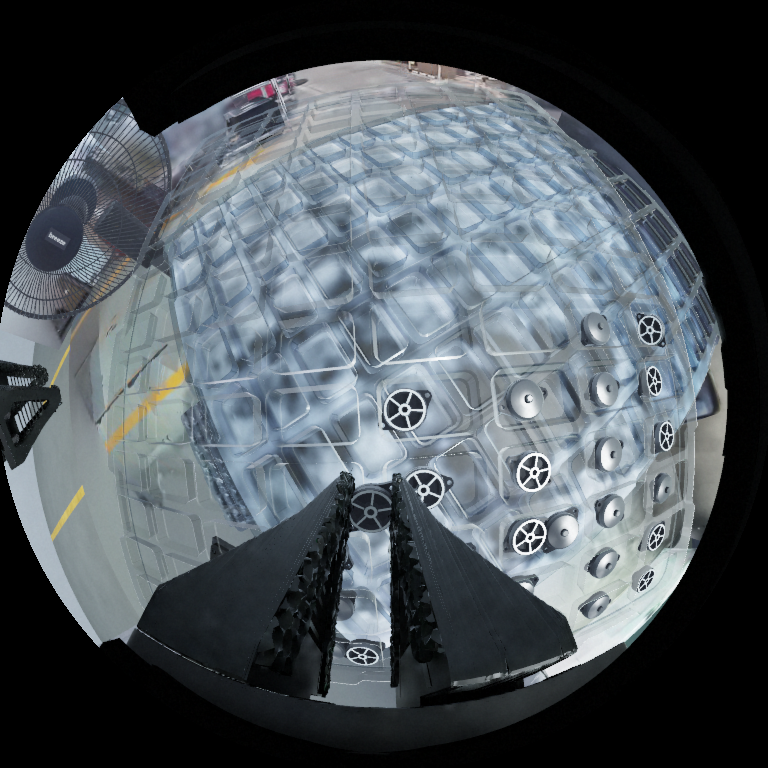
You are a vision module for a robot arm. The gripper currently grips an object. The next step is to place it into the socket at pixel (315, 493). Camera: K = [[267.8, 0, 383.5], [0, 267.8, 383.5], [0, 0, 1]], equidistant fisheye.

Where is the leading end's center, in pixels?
[371, 505]
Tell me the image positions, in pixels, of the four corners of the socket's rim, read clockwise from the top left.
[269, 462], [361, 461], [366, 523], [275, 519]
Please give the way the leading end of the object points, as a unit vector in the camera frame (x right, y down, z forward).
[0.01, 0.08, 1.00]
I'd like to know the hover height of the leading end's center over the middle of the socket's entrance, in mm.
5.1 mm
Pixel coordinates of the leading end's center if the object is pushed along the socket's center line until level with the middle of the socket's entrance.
[373, 502]
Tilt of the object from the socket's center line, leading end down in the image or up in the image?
up
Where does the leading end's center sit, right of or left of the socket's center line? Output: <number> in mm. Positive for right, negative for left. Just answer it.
24.8
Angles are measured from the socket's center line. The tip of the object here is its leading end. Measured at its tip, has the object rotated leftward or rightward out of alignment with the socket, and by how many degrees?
Leftward, 4°
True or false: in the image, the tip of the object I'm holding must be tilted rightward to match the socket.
True
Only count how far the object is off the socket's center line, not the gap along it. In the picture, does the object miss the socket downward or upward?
It misses downward in the picture.
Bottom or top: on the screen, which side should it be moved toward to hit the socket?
top
